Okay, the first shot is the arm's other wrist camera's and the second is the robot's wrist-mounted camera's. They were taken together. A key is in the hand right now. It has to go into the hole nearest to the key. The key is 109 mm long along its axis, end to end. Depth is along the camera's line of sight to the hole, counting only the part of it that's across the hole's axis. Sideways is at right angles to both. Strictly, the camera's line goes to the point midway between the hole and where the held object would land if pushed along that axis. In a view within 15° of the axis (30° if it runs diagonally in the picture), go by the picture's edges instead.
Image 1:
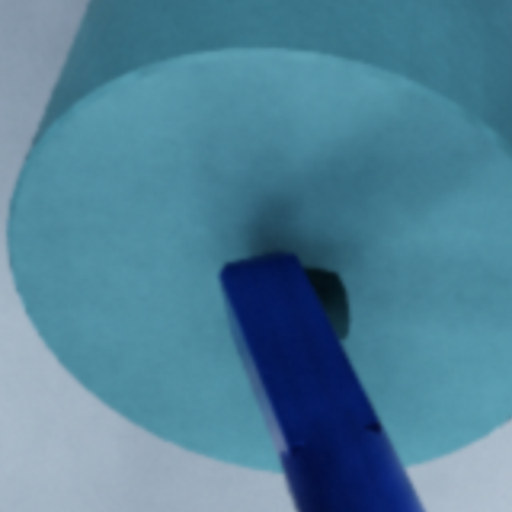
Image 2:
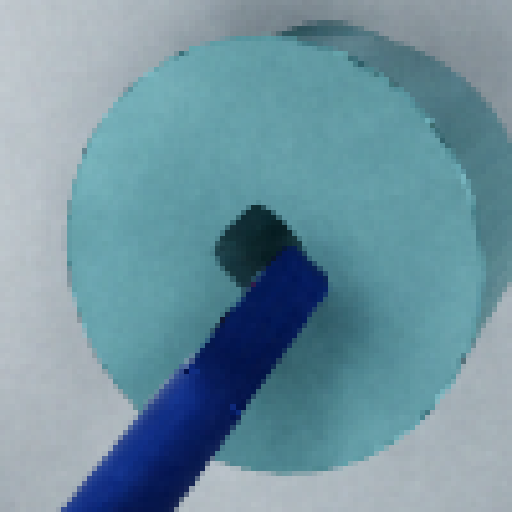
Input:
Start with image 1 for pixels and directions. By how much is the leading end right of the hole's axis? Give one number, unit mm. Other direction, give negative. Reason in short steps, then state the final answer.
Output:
Leading end at x=257, y=281, hole at x=296, y=307
Gap along the axis ≈ 2.4 mm
Pushed straight in, it lands at x=260, y=265
Its miss has a component of 43.1 px left
Scale that way ≈ 9.65 px/mm
Offset = 43.1 / 9.65 = 4.5 mm
Final answer: -4.5
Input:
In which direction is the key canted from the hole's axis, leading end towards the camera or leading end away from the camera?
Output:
away
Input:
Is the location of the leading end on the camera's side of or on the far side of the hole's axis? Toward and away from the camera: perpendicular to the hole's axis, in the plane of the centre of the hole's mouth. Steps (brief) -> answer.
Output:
Image 1: leading end at x=257, y=281, hole at x=296, y=307
Image 2: leading end at x=300, y=272, hole at x=259, y=253
Let g be the gap along the axis, d the offset away from image 1's camera, and s the offset to the right in image 1
s ≈ -4.5 mm
In image 1 it looks -1.9 mm out along the axis: 0.7 g + 0.72 d + 0.02 s = -1.9
In image 2 it looks 4.7 mm across the axis (down is positive): -1.0 d + 0.03 s = 4.7
Solving: g = 2.4 mm, d = -4.8 mm
Final answer: camera's side
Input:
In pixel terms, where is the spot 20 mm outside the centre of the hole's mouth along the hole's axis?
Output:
x=275, y=451
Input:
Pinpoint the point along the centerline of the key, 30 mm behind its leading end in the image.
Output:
x=340, y=469
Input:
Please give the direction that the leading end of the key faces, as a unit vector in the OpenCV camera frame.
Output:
[-0.35, -0.64, 0.68]
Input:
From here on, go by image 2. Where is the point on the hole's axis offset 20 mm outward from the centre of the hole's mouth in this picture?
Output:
x=211, y=279
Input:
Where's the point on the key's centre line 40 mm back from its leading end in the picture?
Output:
x=153, y=464
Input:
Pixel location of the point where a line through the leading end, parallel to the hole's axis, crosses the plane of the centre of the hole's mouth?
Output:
x=304, y=269
